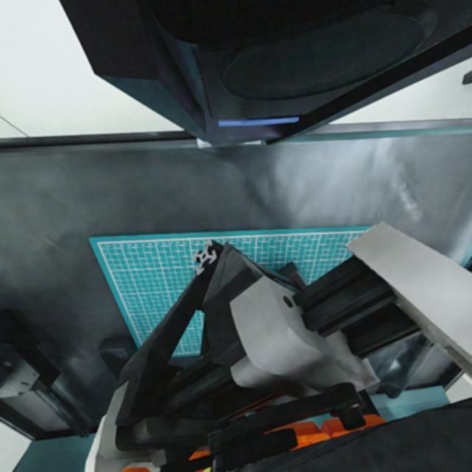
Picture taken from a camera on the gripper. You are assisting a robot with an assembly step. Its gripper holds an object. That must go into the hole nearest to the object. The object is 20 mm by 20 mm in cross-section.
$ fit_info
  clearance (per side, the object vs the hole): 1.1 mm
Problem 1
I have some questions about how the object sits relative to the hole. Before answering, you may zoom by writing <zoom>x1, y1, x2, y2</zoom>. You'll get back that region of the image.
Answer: <zoom>250, 250, 350, 350</zoom>
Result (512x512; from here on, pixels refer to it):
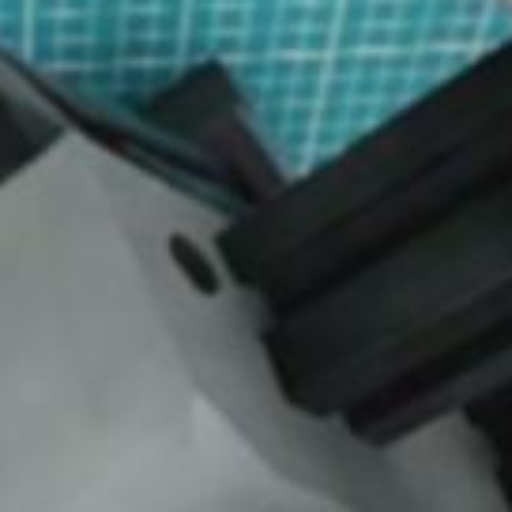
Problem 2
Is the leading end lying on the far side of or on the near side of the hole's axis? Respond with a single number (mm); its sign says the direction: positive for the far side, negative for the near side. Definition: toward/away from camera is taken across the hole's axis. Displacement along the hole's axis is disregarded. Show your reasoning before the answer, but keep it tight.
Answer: Leading end at x=204, y=212, hole at x=223, y=220
Gap along the axis ≈ 15.1 mm
Pushed straight in, it lands at x=224, y=220
Its miss has a component of 0.9 px to the near side
Scale that way ≈ 4.0 px/mm
Offset = 0.9 / 4.0 = 0.2 mm
So: -0.2
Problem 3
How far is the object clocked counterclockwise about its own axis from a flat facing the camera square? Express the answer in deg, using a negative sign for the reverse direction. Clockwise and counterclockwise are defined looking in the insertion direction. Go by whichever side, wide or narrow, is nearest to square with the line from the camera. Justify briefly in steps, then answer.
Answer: Across its leading end, its midline runs from x=172, y=235 to x=236, y=188
Square to the camera, that would run from x=191, y=251 to x=216, y=172
So it's rolled about 35° clockwise
So: -35
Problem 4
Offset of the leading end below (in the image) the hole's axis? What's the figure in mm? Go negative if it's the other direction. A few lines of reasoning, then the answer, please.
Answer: Leading end at x=204, y=212, hole at x=223, y=220
Gap along the axis ≈ 15.1 mm
Pushed straight in, it lands at x=224, y=220
Its miss has a component of 0.2 px toward the bottom of the picture
Scale that way ≈ 3.95 px/mm
Offset = 0.2 / 3.95 = 0.1 mm
So: 0.1
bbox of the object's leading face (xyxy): [152, 154, 260, 271]
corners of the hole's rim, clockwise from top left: x=165, y=205, x=234, y=159, x=286, y=236, x=211, y=283
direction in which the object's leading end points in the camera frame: [0.65, 0.39, 0.65]
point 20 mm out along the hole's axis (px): x=196, y=208
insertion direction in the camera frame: [0.57, 0.39, 0.72]
